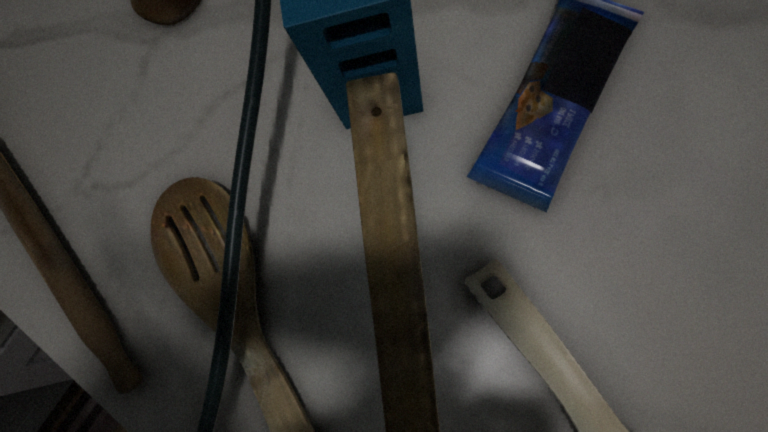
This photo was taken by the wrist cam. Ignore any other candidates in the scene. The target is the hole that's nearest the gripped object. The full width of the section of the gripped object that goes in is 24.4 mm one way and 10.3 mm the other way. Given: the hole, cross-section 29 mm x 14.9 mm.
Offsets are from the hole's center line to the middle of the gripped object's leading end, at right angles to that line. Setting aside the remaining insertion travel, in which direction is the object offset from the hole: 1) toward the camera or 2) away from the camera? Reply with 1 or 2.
1
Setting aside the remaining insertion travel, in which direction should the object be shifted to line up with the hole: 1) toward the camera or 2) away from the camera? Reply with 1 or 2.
2
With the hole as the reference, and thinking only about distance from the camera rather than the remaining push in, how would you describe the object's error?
Closer to the camera than the target
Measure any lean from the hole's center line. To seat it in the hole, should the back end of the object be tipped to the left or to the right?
right
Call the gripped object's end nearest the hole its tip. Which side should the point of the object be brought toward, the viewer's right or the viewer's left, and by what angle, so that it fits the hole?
The viewer's left, 3.6°
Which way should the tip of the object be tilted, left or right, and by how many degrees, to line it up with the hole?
Left, 3.6 degrees
